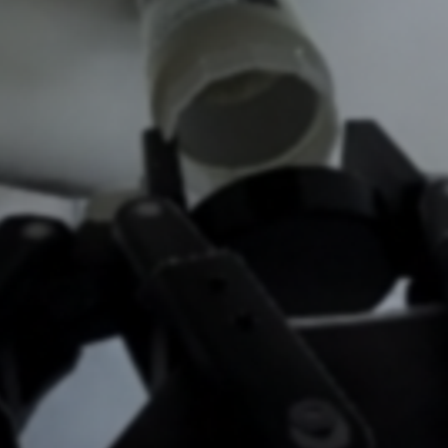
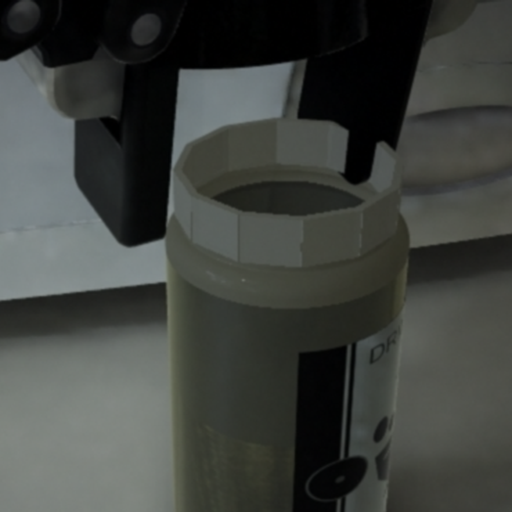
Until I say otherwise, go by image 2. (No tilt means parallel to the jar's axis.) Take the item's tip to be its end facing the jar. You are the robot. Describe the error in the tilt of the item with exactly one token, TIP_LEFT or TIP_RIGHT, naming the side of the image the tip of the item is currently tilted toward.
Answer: TIP_RIGHT
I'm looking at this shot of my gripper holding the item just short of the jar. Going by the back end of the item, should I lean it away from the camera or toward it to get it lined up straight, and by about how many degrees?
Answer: Toward the camera, 6°
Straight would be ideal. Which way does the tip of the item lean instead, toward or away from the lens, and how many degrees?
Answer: Toward the lens, 6°
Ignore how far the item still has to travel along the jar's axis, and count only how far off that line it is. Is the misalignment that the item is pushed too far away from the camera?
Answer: Yes
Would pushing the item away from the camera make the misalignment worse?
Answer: Yes
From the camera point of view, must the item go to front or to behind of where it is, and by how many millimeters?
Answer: To front, 7 mm
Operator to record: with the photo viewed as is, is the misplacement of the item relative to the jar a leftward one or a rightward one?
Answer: Leftward
